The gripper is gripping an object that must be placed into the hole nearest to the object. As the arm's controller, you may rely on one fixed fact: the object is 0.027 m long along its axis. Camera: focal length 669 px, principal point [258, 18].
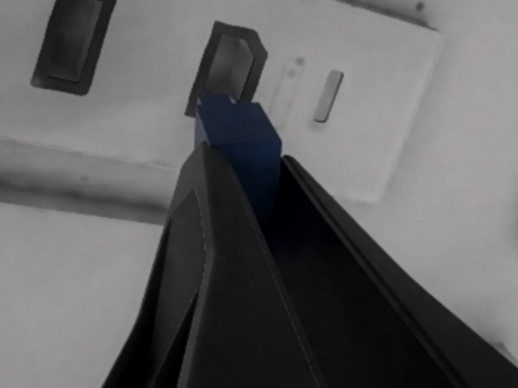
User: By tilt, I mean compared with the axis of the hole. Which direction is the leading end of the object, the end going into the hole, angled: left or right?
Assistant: right

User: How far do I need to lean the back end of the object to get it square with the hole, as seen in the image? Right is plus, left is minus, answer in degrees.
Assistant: 5°

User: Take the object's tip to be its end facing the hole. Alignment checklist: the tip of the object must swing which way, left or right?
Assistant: left

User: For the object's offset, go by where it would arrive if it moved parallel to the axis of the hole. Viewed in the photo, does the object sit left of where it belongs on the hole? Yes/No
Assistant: Yes

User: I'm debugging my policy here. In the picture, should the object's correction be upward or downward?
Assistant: Upward

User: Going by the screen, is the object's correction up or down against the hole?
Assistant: The correction is up on the screen.
